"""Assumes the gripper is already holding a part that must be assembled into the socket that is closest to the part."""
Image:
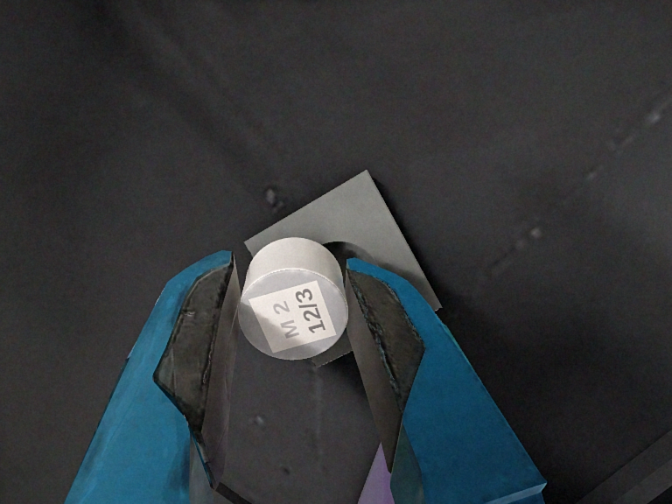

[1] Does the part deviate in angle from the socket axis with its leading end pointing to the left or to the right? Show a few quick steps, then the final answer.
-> Leading end at (295, 281)
20 mm back along its center line: (294, 307)
If it were straight, that would be at (281, 293)
The difference has a component of 12.1 px to the right
At about 2.58 px/mm, that's 12.1 / 2.58 = 4.7 mm
Its tail end leans asin(4.7 / 20) = 14° that way, so its leading end points to the left
Answer: left

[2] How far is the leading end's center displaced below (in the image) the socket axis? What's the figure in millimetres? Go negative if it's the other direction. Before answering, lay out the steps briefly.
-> Leading end at (295, 281), socket at (338, 286)
Gap along the axis ≈ 19.1 mm
Pushed straight in, it lands at (305, 273)
Its miss has a component of 11.9 px toward the top of the picture
Scale that way ≈ 2.0 px/mm
Offset = 11.9 / 2.0 = 6.0 mm
Answer: -6.0

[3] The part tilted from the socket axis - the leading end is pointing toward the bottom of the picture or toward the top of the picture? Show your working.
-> Leading end at (295, 281)
20 mm back along its center line: (294, 307)
If it were straight, that would be at (281, 293)
The difference has a component of 14.3 px toward the bottom of the picture
At about 2.58 px/mm, that's 14.3 / 2.58 = 5.5 mm
Its tail end leans asin(5.5 / 20) = 16° that way, so its leading end points toward the top of the picture
Answer: up

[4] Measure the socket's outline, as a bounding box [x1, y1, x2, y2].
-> [295, 241, 383, 329]

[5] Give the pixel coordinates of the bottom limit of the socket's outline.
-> (338, 329)

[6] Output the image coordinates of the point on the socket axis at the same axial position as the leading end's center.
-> (332, 296)
